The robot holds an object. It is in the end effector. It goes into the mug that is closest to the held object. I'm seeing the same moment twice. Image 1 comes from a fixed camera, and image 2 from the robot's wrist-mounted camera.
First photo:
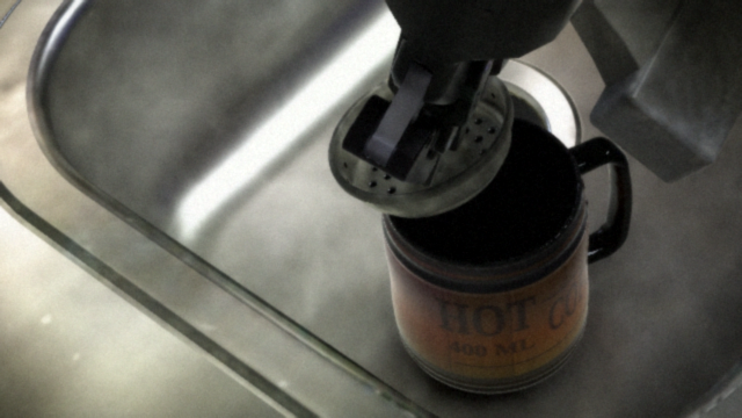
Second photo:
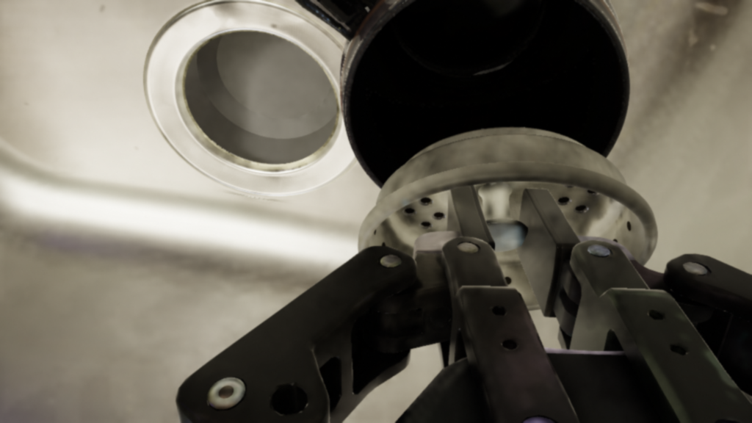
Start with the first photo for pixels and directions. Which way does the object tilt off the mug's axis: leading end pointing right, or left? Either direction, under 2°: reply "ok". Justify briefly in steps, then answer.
Leading end at (435, 165)
10 mm back along its center line: (428, 149)
If it were straight, that would be at (434, 151)
The difference has a component of 5.8 px left
At about 2.33 px/mm, that's 5.8 / 2.33 = 2.5 mm
Its rear end leans asin(2.5 / 10) = 14° that way, so its leading end points right
Answer: right
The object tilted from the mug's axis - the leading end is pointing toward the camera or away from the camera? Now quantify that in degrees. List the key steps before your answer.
Leading end at (435, 165)
10 mm back along its center line: (428, 149)
If it were straight, that would be at (434, 151)
The difference has a component of 2.8 px away from the camera
At about 1.81 px/mm, that's 2.8 / 1.81 = 1.5 mm
Its rear end leans asin(1.5 / 10) = 9° that way, so its leading end points toward the camera
Answer: toward, 9°
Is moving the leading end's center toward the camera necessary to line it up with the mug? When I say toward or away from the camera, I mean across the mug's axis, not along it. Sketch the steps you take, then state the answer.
The first photo: leading end at (435, 165), mug at (482, 186)
The second photo: leading end at (495, 190), mug at (483, 118)
Let g be the gap along the axis, d the offset away from the first photo's camera, and s the offset to the right in the first photo
s ≈ -19.2 mm
In the first photo it looks 10.6 mm out along the axis: 0.61 g + 0.79 d + 0.02 s = 10.6
In the second photo it looks 0.1 mm across the axis (right is positive): -0.96 d - 0.3 s = 0.1
Solving: g = 10.4 mm, d = 5.9 mm
Answer: yes
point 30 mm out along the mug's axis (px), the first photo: (479, 143)
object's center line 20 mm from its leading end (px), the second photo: (499, 247)
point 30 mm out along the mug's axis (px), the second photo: (493, 179)
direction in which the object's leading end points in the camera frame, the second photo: [0.05, -0.85, 0.53]
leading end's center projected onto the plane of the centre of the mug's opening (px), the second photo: (492, 170)
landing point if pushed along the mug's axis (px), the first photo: (437, 180)
